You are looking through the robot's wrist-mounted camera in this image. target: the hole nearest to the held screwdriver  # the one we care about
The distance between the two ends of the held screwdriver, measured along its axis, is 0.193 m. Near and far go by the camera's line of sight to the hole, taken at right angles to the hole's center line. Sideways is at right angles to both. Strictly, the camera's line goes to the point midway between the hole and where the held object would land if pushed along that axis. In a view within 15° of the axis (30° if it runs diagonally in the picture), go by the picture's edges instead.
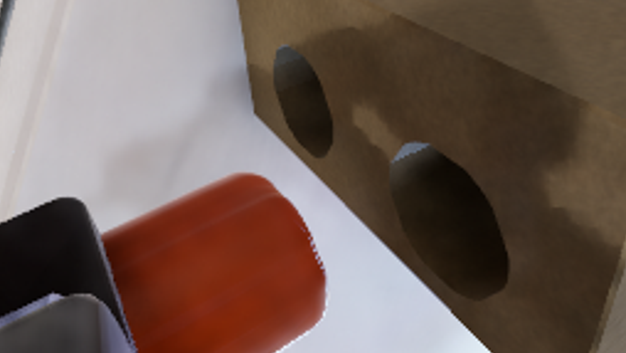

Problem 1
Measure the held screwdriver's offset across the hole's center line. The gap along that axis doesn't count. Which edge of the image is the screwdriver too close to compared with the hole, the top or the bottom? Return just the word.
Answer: top
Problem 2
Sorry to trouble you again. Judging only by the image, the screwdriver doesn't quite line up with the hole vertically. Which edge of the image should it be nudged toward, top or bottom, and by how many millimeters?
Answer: Bottom, 8 mm
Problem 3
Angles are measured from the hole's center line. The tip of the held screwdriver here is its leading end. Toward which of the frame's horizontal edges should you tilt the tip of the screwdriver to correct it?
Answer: Toward the bottom edge
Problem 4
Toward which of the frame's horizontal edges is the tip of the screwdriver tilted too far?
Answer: Toward the top edge
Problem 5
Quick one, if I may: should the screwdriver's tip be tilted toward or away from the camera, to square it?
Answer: Toward
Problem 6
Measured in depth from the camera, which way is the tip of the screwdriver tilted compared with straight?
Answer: Away from the camera
